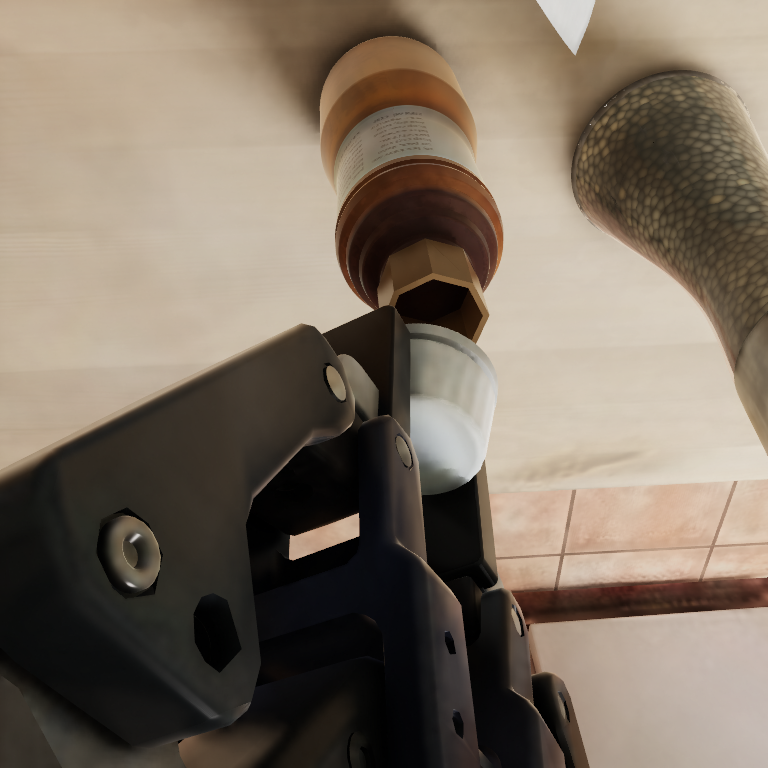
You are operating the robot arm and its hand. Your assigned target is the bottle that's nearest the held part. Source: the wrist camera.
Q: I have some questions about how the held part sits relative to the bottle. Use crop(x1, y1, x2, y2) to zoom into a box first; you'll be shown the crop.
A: crop(300, 260, 540, 500)
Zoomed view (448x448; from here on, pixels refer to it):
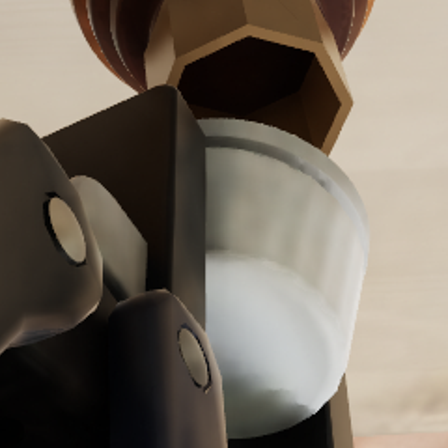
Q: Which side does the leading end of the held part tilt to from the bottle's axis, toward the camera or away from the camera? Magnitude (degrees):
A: toward, 1°
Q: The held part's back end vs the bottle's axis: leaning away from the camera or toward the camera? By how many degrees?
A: away, 1°
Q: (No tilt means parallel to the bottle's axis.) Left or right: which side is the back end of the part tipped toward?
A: Left
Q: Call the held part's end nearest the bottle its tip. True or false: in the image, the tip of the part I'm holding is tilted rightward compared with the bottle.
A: True
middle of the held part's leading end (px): (231, 227)
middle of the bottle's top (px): (252, 113)
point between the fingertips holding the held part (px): (176, 258)
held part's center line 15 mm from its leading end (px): (211, 322)
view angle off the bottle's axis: 34°
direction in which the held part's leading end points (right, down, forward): [0.17, -0.65, 0.74]
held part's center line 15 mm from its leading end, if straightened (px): (246, 316)
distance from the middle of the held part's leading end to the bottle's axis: 5 mm
